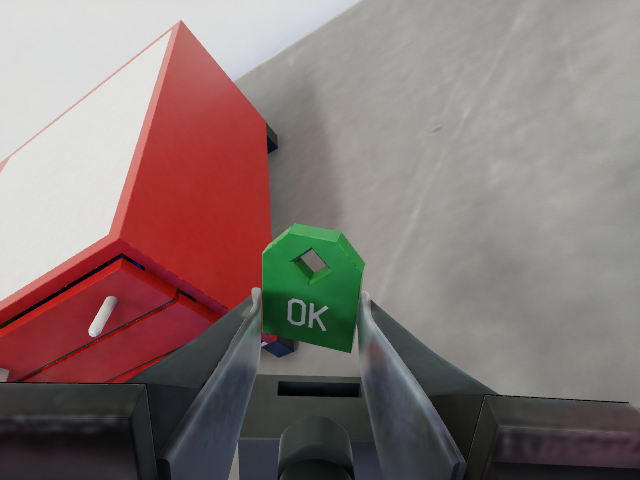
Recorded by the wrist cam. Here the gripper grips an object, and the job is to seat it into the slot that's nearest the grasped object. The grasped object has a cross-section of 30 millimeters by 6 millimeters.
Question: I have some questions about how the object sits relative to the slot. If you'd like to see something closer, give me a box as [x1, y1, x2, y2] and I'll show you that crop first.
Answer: [210, 120, 510, 420]
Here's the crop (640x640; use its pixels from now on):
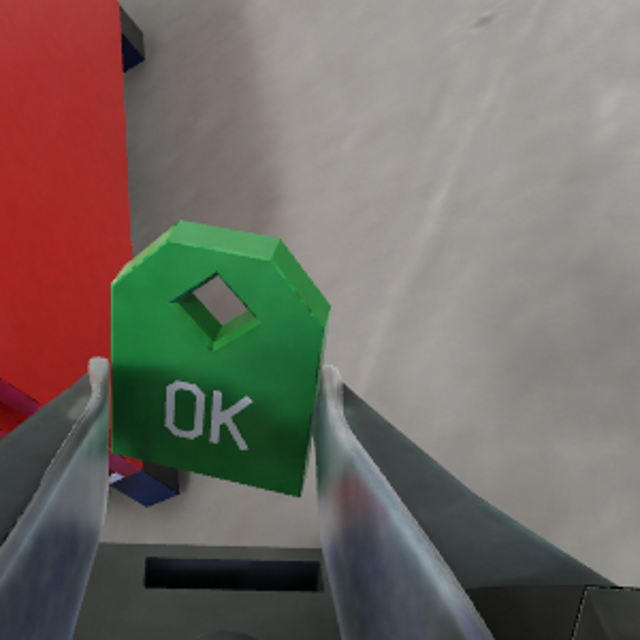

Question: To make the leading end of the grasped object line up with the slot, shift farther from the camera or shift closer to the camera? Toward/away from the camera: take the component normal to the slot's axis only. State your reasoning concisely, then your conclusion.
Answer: Leading end at (209, 463), slot at (233, 574)
Gap along the axis ≈ 28.2 mm
Pushed straight in, it lands at (201, 596)
Its miss has a component of 24.5 px closer to the camera
Scale that way ≈ 4.47 px/mm
Offset = 24.5 / 4.47 = 5.5 mm
Answer: Farther

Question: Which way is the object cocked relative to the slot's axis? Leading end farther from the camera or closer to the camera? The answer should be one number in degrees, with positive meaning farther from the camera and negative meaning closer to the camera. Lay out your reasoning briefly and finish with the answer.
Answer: If it were straight, the object would be seen about 51° from end-on
It's seen about 47° from end-on
Its rear end leans 51 - 47 = 4° closer to the camera, so its leading end points farther from the camera
Answer: 4

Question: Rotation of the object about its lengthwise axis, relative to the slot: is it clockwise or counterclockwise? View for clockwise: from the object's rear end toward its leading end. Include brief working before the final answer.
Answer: Across its leading end, its midline runs from (118, 441) to (304, 485)
Matched to the slot, that would run from (111, 459) to (305, 466)
So it's rolled about 16° clockwise
Answer: Clockwise

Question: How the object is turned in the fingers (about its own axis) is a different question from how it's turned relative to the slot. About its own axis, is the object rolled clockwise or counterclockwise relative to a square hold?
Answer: Clockwise

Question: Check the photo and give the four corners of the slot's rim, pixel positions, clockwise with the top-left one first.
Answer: (145, 557), (320, 561), (324, 592), (143, 587)

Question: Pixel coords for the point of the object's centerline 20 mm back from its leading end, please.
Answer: (216, 359)

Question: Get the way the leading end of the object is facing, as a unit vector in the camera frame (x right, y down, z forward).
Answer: [-0.06, 0.86, 0.51]

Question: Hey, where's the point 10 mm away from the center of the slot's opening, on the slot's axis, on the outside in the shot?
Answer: (237, 530)

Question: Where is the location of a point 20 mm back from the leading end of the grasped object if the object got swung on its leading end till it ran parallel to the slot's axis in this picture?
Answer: (215, 353)
